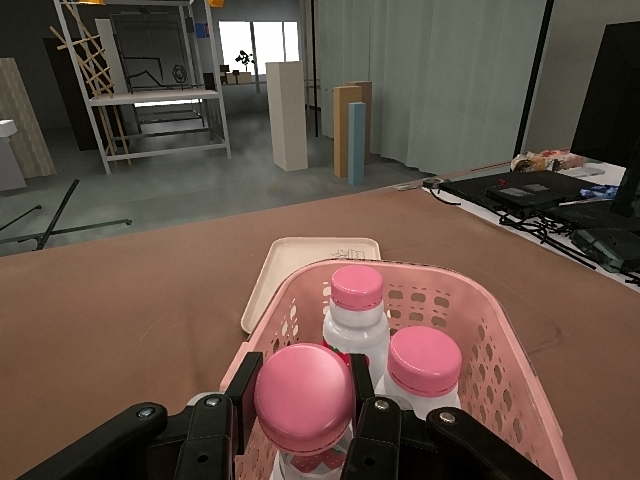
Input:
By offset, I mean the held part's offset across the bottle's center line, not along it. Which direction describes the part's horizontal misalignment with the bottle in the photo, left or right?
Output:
Left

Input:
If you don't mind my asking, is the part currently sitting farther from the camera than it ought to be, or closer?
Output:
farther

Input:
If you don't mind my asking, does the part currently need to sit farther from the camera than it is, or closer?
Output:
closer

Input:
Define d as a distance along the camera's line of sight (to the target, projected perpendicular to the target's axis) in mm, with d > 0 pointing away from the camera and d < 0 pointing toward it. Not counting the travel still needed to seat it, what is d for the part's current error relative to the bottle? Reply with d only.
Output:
2

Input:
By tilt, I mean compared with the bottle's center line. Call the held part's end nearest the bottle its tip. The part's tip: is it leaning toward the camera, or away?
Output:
away

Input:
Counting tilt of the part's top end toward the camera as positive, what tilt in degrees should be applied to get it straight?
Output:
-14°

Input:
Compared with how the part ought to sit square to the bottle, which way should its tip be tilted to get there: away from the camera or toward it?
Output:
Toward it
